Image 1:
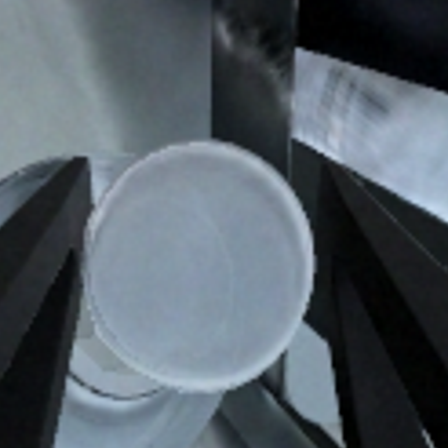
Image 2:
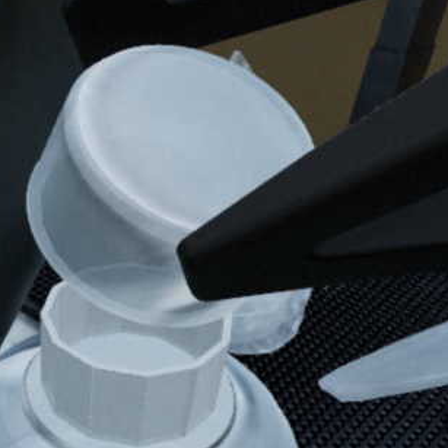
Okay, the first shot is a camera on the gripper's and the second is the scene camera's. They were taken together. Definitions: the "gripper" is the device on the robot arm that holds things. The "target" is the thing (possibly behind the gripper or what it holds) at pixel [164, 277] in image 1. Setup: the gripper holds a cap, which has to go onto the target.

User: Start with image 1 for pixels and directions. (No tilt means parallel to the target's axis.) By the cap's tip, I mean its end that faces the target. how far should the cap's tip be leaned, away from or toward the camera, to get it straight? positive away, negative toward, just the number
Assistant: -24°
